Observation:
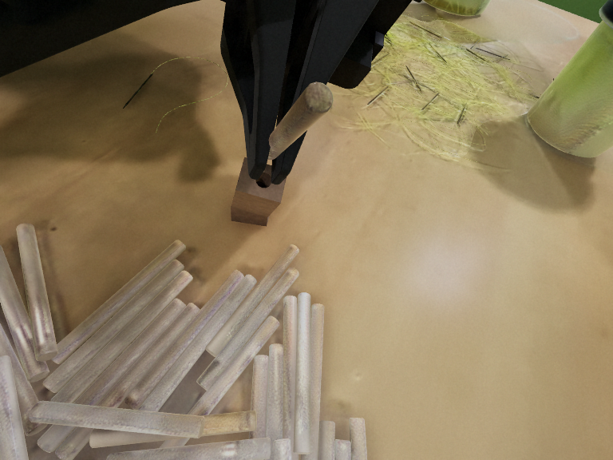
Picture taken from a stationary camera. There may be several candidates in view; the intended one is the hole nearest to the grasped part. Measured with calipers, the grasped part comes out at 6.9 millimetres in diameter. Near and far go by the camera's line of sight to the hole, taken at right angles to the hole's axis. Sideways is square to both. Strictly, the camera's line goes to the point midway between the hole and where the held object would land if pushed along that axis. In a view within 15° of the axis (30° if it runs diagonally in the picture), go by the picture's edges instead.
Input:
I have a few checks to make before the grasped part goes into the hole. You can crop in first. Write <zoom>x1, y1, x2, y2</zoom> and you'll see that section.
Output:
<zoom>210, 80, 350, 220</zoom>
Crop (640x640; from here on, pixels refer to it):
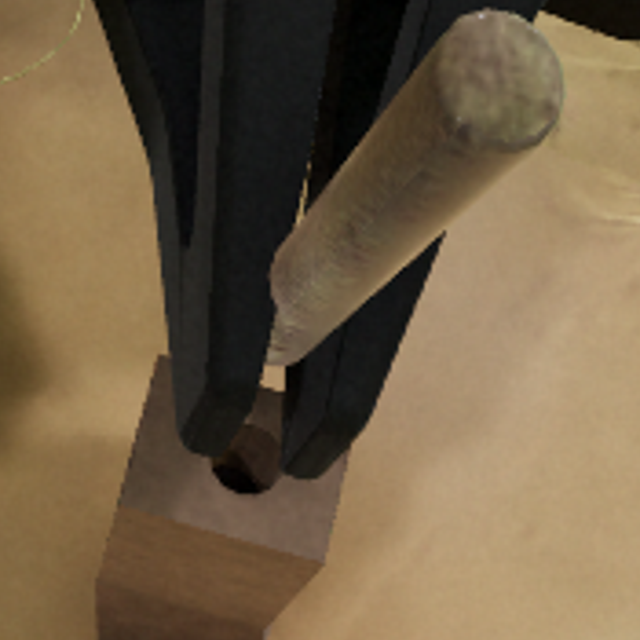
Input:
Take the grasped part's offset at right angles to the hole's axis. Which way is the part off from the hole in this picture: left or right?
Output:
left
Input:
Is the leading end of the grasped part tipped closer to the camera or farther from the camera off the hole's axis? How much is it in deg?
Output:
farther, 8°
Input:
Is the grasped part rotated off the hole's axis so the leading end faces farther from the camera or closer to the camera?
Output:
farther
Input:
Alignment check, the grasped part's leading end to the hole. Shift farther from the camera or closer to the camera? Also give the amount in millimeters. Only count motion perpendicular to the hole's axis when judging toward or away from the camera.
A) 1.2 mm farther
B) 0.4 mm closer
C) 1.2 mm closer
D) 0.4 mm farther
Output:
C
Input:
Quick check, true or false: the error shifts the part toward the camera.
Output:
False
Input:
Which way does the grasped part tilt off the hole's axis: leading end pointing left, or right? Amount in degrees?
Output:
left, 5°
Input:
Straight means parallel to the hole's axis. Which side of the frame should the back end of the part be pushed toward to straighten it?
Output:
Left
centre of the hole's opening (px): (247, 459)
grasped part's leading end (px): (273, 326)
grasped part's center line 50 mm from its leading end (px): (478, 105)
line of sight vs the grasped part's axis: 17°
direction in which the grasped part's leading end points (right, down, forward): [-0.32, -0.02, 0.95]
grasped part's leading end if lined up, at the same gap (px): (301, 357)
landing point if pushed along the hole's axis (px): (223, 434)
